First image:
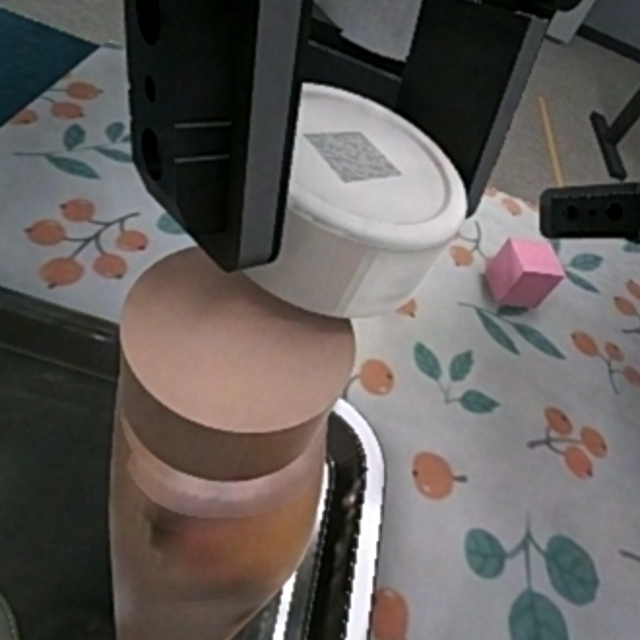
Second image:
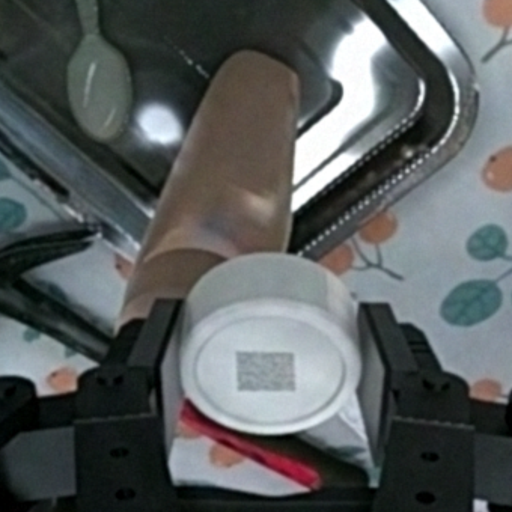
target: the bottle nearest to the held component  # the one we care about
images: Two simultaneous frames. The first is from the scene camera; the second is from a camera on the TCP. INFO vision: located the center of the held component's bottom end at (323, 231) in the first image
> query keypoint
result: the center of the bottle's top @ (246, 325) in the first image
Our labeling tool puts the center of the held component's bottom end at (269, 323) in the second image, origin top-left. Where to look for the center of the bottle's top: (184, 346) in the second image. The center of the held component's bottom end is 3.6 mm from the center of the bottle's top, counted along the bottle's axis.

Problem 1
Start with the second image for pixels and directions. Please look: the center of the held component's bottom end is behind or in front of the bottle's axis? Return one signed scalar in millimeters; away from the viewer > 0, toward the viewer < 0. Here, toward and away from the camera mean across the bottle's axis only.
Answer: -15.0
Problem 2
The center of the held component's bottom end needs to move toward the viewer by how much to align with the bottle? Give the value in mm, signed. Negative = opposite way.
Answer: -15.0
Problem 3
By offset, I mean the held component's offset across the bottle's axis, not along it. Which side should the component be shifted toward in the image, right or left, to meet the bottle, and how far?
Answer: Left, 19.9 mm
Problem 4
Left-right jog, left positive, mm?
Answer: 19.9 mm
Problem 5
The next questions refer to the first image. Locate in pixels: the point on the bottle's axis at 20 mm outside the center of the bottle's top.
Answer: (272, 234)
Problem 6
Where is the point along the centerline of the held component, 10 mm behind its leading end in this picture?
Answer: (342, 190)
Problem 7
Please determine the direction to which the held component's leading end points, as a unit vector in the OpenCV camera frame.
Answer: [-0.37, 0.62, 0.70]
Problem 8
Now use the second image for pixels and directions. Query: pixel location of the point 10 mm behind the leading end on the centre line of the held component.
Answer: (269, 351)
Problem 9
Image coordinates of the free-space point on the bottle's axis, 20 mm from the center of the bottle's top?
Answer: (171, 401)
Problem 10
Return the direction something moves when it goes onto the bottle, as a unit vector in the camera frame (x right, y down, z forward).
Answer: [0.01, -0.56, 0.83]
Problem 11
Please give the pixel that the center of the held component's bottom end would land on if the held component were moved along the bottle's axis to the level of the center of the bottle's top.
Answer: (270, 314)
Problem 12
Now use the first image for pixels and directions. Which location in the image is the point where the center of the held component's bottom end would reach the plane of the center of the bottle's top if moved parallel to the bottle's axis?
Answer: (318, 245)
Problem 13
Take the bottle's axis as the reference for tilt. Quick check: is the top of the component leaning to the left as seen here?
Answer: No.
